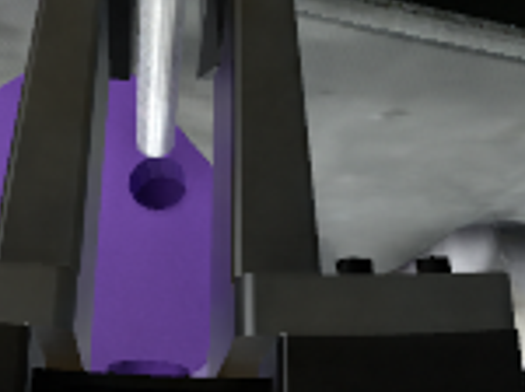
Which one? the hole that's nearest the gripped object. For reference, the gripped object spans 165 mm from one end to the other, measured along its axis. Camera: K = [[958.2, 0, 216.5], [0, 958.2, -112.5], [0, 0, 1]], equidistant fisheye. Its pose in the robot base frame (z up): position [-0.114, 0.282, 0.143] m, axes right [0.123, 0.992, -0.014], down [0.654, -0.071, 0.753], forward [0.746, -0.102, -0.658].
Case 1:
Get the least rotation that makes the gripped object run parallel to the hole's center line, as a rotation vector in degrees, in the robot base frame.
[0, 5, 7]
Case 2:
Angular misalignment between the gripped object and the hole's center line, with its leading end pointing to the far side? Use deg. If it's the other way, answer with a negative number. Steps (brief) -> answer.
If it were straight, the gripped object would be seen about 27° from end-on
It's seen about 30° from end-on
Its tail end leans 30 - 27 = 3° to the far side, so its leading end points to the near side
So: -3
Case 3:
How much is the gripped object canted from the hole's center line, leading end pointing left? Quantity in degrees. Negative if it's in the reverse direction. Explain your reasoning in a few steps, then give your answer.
Leading end at (155, 143)
50 mm back along its center line: (164, 17)
If it were straight, that would be at (131, 33)
The difference has a component of 35.8 px right
At about 5.02 px/mm, that's 35.8 / 5.02 = 7.1 mm
Its tail end leans asin(7.1 / 50) = 8° that way, so its leading end points left
So: 8
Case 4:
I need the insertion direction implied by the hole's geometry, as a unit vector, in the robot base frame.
[1.00, -0.08, 0.00]
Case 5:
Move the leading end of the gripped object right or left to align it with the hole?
Left
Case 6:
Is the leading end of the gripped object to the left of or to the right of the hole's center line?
Right
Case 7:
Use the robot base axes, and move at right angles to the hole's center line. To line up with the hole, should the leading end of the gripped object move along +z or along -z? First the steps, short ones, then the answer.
Move right ≈ -1.4 mm, along [0.08, 0.97, -0.25]
Move to the far side ≈ -4.9 mm, along [-0.02, -0.24, -0.97]
z: -1.4 × -0.25 + -4.9 × -0.97 = 5.1 mm
So: +z
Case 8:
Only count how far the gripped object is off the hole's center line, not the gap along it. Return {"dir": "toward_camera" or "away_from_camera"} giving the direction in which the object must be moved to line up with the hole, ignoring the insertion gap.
{"dir": "toward_camera"}
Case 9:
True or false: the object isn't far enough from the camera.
False
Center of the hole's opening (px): (158, 182)
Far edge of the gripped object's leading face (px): (151, 127)
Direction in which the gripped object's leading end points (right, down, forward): [-0.09, 0.71, 0.70]
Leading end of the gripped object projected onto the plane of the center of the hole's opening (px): (159, 164)
